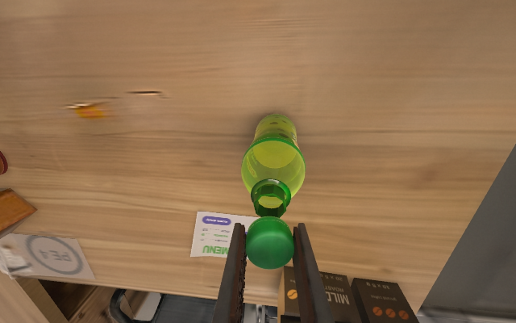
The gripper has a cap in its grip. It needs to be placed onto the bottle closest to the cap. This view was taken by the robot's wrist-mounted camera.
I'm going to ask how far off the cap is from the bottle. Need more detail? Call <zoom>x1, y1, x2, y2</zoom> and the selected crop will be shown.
<zoom>220, 170, 320, 270</zoom>
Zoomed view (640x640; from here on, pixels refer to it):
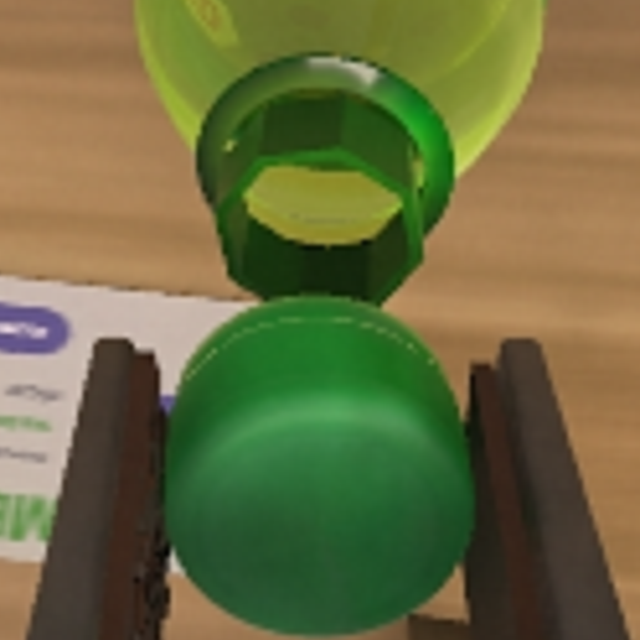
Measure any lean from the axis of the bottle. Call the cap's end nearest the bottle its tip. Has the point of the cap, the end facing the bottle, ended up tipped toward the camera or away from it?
Away from it
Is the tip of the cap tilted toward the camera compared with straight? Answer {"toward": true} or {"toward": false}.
{"toward": false}
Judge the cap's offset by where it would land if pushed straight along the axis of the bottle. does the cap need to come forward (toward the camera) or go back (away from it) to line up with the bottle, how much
forward, 8.6 mm
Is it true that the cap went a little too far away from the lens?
Yes
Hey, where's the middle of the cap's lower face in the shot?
(313, 413)
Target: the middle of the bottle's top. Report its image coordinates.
(317, 237)
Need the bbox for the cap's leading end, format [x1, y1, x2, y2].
[173, 294, 452, 524]
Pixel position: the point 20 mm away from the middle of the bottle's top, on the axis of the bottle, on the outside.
(307, 363)
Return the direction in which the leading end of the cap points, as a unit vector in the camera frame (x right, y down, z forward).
[0.02, -0.33, 0.94]
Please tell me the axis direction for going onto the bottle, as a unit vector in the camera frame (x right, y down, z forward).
[0.11, -0.41, 0.91]
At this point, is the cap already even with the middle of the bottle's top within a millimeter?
no
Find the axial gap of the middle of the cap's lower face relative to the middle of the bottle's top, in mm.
18.0
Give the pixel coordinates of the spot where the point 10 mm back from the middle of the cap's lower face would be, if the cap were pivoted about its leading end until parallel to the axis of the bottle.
(307, 492)
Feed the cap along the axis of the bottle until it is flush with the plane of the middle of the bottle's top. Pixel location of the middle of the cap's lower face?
(321, 297)
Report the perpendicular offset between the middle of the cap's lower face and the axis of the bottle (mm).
8.6
